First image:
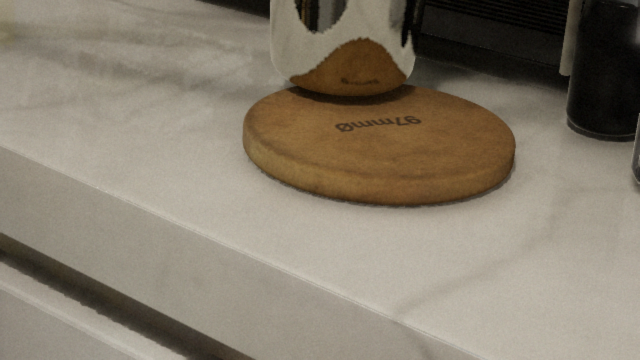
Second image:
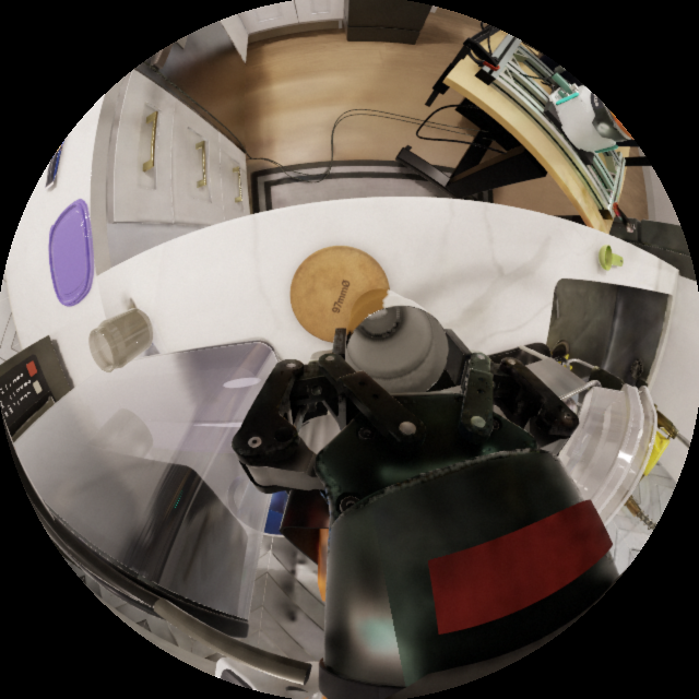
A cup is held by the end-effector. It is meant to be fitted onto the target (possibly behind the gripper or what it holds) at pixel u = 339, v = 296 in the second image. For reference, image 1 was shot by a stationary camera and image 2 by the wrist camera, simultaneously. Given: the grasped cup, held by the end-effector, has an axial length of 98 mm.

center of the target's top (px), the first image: (379, 124)
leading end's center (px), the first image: (340, 77)
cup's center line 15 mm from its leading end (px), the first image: (343, 41)
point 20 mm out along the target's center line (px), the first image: (384, 73)
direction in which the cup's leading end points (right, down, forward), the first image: [-0.08, 0.91, 0.40]
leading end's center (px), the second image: (378, 315)
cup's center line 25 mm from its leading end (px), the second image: (382, 322)
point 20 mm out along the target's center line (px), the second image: (339, 300)
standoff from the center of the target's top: 3 mm
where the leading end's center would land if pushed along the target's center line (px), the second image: (378, 314)
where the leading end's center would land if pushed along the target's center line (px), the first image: (339, 85)
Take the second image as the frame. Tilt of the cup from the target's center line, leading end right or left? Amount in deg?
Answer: right, 0.7°
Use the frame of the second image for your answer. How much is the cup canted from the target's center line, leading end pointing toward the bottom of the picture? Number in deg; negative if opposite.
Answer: -0.7
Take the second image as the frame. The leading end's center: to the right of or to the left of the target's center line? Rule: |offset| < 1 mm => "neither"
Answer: right
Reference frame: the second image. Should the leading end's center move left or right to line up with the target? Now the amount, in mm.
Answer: left, 38 mm
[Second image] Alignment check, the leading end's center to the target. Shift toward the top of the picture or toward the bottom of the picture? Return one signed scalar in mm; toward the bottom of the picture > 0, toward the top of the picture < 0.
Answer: -18
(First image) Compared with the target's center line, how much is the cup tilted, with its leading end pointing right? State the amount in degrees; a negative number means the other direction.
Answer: -1.0
